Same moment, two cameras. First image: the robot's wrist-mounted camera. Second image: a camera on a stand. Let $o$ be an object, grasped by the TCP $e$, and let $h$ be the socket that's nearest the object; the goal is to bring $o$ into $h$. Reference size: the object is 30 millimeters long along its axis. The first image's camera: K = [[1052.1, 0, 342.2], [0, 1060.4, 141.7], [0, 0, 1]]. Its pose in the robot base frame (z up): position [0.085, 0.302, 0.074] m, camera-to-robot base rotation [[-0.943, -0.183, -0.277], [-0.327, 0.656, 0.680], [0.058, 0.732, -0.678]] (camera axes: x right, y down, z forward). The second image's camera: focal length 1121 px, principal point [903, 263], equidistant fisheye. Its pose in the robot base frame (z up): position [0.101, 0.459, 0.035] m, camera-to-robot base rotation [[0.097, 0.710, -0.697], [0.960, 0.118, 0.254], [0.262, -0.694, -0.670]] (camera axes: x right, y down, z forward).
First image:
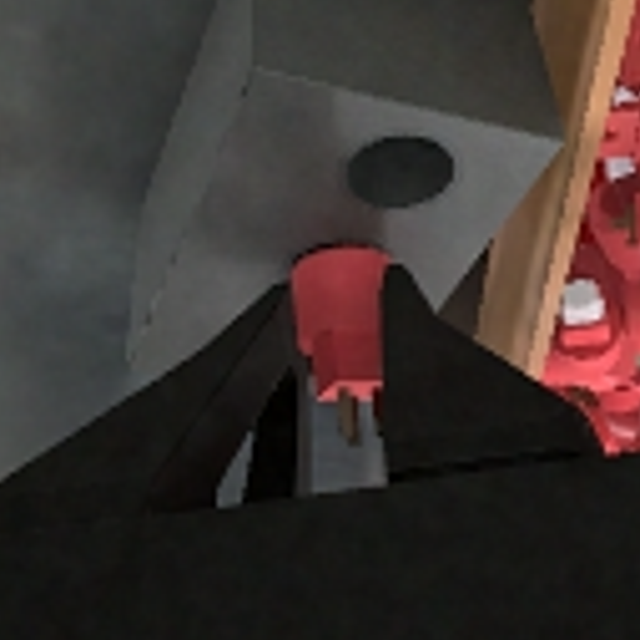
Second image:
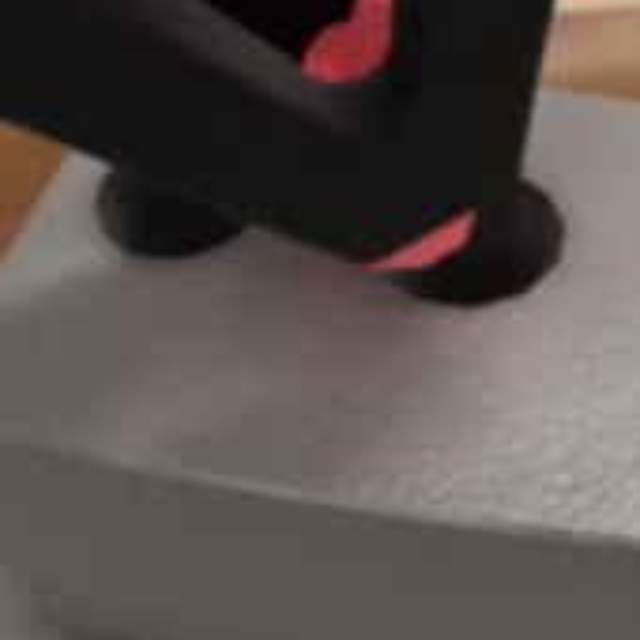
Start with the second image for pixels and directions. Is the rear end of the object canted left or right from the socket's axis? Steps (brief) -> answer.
Leading end at [374, 205]
10 mm back along its center line: [400, 110]
If it were straight, that would be at [368, 113]
The difference has a component of 31.3 px right
At about 12.18 px/mm, that's 31.3 / 12.18 = 2.6 mm
Its rear end leans asin(2.6 / 10) = 15° that way, so its leading end points left
So: Right
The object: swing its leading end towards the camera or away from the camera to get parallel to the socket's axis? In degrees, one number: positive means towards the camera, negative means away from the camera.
-4
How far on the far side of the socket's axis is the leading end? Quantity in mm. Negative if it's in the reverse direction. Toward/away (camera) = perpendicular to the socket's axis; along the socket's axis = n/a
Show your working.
The second image: leading end at [374, 205], socket at [466, 231]
The first image: leading end at [341, 264], socket at [338, 273]
Let g be the gap along the axis, d the offset away from the second image's camera, and s the offset to the right in the second image
s ≈ -8.1 mm
In the second image it looks 2.3 mm out along the axis: 0.71 g + 0.7 d + 0.04 s = 2.3
In the first image it looks 0.5 mm across the axis (right is positive): 0.99 d - 0.13 s = 0.5
Solving: g = 4.2 mm, d = -0.6 mm
So: -0.6
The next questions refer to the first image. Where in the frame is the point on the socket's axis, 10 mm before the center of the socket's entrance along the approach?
[341, 320]
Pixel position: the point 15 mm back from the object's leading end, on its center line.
[350, 350]
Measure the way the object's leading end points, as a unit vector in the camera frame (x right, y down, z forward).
[-0.10, -0.88, 0.46]
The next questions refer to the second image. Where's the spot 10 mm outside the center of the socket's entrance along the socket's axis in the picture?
[466, 144]
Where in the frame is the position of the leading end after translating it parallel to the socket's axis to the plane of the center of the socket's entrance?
[377, 239]
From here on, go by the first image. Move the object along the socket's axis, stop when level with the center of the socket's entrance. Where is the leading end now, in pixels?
[340, 245]
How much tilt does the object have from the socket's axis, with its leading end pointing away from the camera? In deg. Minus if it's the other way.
-15
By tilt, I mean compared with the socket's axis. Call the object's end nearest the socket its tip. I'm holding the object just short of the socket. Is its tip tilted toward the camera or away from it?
Toward the camera.
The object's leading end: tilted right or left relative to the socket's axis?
Left
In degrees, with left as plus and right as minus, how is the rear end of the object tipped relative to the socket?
-2°
